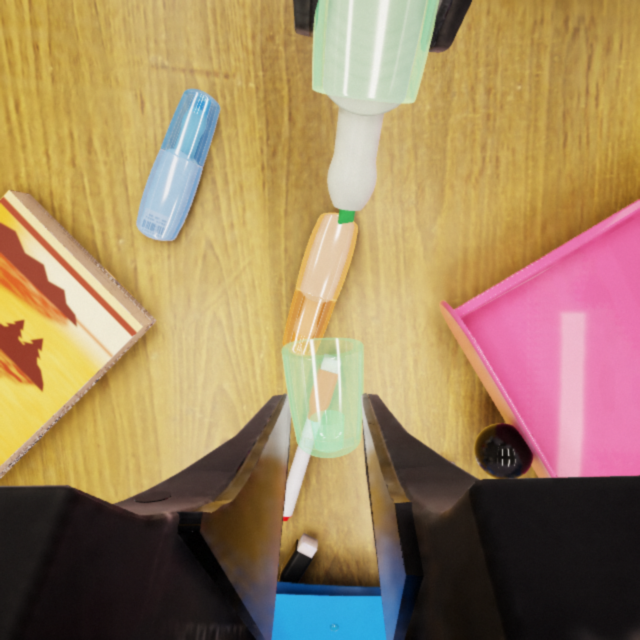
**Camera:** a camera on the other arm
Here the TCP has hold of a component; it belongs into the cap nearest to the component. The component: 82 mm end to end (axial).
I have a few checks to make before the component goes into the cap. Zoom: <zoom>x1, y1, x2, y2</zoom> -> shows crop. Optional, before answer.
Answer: <zoom>150, 10, 520, 380</zoom>
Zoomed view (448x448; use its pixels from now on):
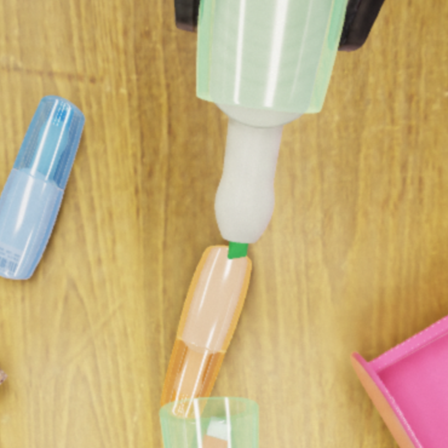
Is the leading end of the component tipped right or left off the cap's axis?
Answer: left
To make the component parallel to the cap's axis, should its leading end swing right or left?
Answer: right
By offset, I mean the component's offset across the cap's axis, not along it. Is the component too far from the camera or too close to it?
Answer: Too far from the camera, by 2.5 mm.
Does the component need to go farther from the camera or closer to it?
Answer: Closer to the camera, by 2.5 mm.
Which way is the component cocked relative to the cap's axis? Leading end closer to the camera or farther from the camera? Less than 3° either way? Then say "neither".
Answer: farther
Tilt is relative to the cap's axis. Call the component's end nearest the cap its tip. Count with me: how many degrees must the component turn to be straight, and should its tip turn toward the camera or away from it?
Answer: 13 degrees, toward the camera.
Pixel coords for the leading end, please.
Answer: (236, 260)
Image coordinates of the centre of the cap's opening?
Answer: (208, 408)
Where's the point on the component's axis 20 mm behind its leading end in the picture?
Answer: (248, 171)
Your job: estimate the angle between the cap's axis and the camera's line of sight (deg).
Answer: 66
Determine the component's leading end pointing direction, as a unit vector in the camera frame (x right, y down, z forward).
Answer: [-0.11, 0.83, 0.55]
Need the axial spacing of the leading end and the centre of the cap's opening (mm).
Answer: 36.1
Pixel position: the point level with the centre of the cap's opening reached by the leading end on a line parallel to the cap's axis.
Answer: (242, 402)
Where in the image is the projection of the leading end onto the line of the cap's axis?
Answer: (199, 264)
